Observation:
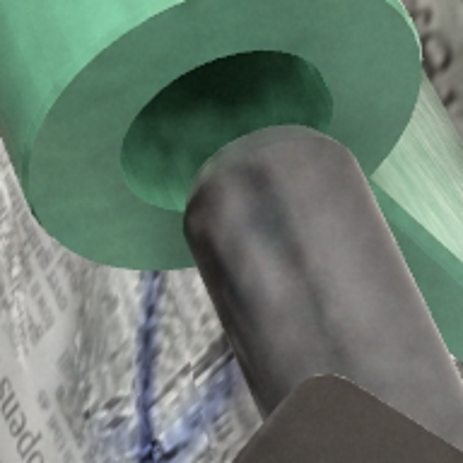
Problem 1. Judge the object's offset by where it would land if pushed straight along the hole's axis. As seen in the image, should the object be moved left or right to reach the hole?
Left
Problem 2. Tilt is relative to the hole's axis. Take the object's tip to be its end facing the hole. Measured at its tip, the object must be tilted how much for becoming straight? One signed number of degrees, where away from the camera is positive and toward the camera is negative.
+3.9°
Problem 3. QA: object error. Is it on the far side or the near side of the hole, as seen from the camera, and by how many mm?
Far side, 2.1 mm
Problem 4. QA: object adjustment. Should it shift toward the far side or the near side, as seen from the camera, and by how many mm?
Near side, 2.1 mm
